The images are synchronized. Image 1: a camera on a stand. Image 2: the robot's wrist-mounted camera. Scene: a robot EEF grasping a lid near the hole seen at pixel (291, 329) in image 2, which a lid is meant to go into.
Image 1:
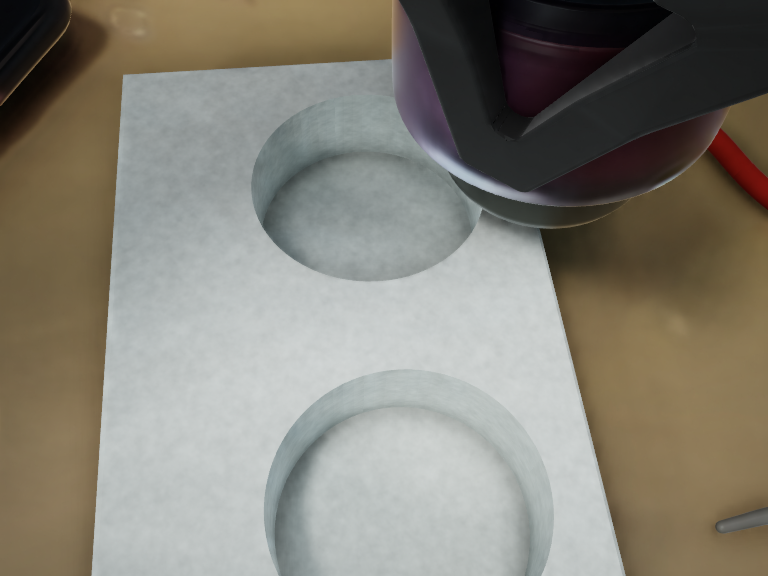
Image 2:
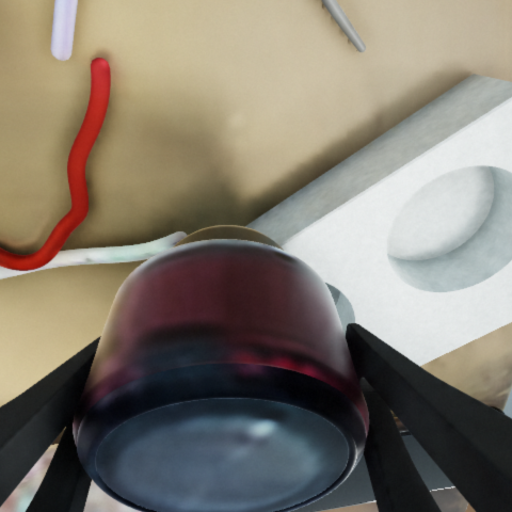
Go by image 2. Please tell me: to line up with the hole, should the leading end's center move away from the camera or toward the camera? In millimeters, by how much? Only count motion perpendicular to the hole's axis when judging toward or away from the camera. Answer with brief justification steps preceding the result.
Image 2: leading end at (228, 274), hole at (291, 329)
Image 1: leading end at (542, 153), hole at (368, 181)
Let g be the gap along the axis, d the offset away from image 2's camera, and s the offset to the right in image 2
s ≈ -22.3 mm
In image 2 it looks -23.2 mm out along the axis: 0.72 g + 0.69 d + 0.07 s = -23.2
In image 1 it looks 41.2 mm across the axis (right is positive): -0.92 d - 0.39 s = 41.2
Solving: g = 3.8 mm, d = -35.3 mm
Answer: Away, 35.3 mm
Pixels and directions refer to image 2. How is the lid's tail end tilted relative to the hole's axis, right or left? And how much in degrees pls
Left, 1°
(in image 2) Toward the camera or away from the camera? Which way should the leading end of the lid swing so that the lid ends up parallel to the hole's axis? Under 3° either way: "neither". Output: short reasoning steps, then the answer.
If it were straight, the lid would be seen about 37° from end-on
It's seen about 41° from end-on
Its tail end leans 41 - 37 = 4° away from the camera, so its leading end points toward the camera
Answer: Away
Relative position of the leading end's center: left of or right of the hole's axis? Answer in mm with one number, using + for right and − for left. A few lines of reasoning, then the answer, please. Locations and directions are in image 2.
Leading end at (228, 274), hole at (291, 329)
Gap along the axis ≈ 3.8 mm
Pushed straight in, it lands at (228, 268)
Its miss has a component of 55.2 px left
Scale that way ≈ 2.48 px/mm
Offset = 55.2 / 2.48 = 22.3 mm
Answer: -22.3
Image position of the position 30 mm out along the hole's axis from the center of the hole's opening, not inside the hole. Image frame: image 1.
(371, 92)
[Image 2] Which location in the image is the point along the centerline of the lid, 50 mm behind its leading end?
(227, 404)
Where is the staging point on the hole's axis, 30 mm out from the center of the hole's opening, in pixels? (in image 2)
(304, 391)
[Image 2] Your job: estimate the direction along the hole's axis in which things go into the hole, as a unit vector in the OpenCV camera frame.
[-0.05, -0.47, 0.88]
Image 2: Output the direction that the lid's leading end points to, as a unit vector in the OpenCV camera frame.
[-0.04, -0.54, 0.84]
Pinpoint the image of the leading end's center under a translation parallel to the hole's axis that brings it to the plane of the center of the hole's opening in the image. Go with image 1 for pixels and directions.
(539, 163)
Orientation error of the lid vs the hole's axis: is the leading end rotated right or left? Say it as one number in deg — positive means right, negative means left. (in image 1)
4
